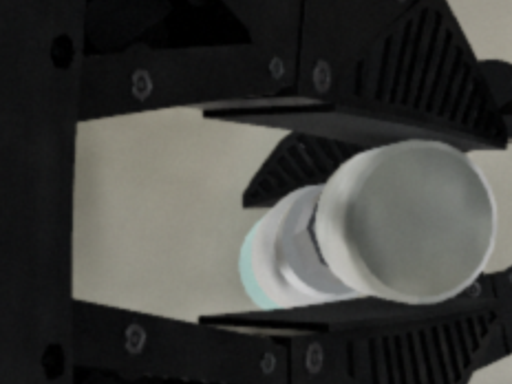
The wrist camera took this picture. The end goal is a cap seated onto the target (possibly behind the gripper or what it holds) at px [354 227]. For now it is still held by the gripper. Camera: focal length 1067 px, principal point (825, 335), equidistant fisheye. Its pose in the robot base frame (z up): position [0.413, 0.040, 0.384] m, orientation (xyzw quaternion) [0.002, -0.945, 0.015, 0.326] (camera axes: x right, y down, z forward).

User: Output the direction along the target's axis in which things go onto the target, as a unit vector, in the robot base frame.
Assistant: [0.00, 0.00, -1.00]
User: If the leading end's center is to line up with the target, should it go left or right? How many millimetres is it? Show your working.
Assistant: Leading end at (386, 222), target at (354, 227)
Gap along the axis ≈ 51.5 mm
Pushed straight on, it lands at (335, 248)
Its miss has a component of 18.1 px left
Scale that way ≈ 3.82 px/mm
Offset = 18.1 / 3.82 = 4.7 mm
=> 4.7 mm right
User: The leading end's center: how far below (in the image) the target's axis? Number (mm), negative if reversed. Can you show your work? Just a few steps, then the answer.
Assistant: Leading end at (386, 222), target at (354, 227)
Gap along the axis ≈ 51.5 mm
Pushed straight on, it lands at (335, 248)
Its miss has a component of 21.4 px down in the image
Scale that way ≈ 4.01 px/mm
Offset = 21.4 / 4.01 = 5.3 mm
=> 5.3
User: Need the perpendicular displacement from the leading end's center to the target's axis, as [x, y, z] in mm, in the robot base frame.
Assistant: [-4.8, -5.3, 0.0]
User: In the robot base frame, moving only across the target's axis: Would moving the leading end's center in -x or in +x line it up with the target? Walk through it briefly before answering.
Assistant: Move right ≈ 4.7 mm, along [-1.00, 0.01, 0.00]
Move down in the image ≈ -5.3 mm, along [0.01, 1.00, 0.00]
x: 4.7 × -1.0 + -5.3 × 0.01 = -4.8 mm
=> -x
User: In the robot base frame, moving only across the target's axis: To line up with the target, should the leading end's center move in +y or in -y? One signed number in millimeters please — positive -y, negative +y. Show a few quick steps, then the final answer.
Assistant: Move right ≈ 4.7 mm, along [-1.00, 0.01, 0.00]
Move down in the image ≈ -5.3 mm, along [0.01, 1.00, 0.00]
y: 4.7 × 0.01 + -5.3 × 1.0 = -5.3 mm
=> 5.3
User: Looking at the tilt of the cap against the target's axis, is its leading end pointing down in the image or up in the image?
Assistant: Up
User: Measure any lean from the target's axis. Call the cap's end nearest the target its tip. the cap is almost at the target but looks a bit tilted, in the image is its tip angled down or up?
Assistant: its tip is angled up.
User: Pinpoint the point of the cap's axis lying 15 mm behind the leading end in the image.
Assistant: (407, 222)
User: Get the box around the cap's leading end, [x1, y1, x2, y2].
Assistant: [315, 148, 454, 297]
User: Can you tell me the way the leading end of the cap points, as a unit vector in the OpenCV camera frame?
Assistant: [-0.64, -0.09, 0.77]
